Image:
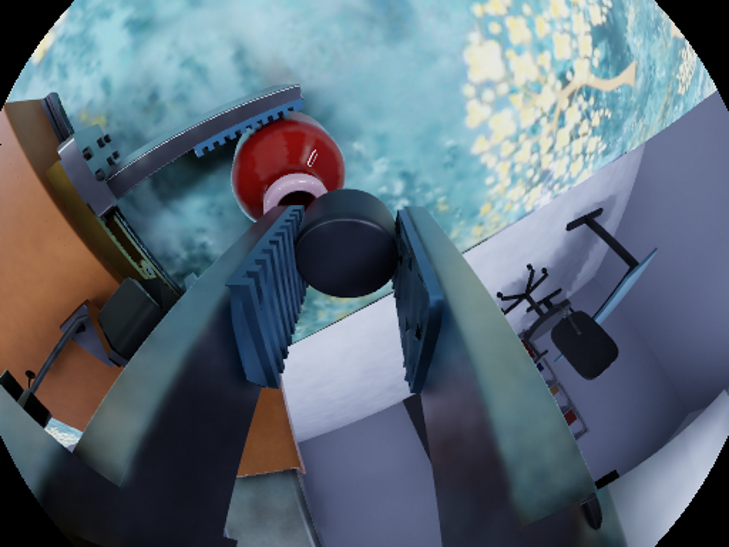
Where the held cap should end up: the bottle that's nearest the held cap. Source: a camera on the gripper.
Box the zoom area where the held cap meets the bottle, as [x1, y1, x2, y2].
[230, 90, 430, 290]
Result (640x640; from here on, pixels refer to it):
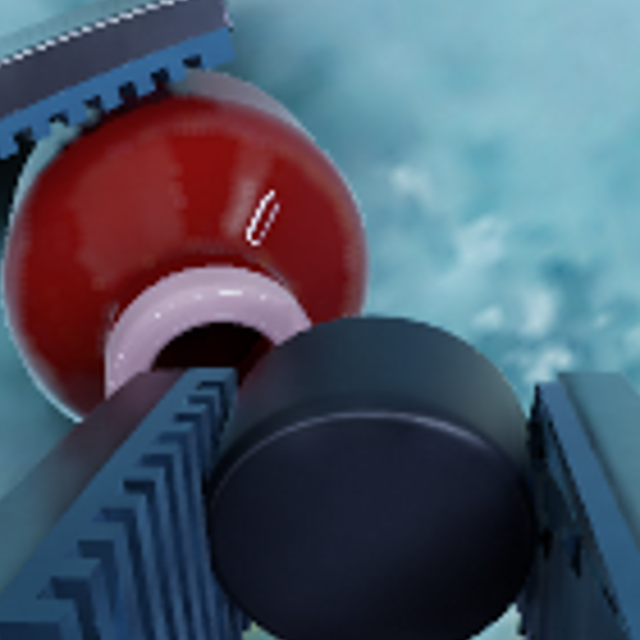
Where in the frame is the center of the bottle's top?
[217, 391]
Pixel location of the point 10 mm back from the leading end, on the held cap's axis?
[369, 521]
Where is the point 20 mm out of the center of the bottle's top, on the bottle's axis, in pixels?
[254, 518]
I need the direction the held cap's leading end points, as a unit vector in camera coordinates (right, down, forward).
[0.01, -0.66, 0.75]
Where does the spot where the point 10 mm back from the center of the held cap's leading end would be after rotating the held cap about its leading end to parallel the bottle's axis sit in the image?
[414, 524]
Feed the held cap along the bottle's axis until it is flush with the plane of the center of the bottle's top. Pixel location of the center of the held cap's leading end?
[332, 363]
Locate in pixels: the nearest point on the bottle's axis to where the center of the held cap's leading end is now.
[244, 485]
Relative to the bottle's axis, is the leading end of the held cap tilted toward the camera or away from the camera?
Away
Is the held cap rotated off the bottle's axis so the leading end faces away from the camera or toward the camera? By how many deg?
Away, 9 degrees
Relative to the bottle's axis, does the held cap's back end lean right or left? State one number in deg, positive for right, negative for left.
-18
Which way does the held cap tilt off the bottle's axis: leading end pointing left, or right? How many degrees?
Right, 18 degrees
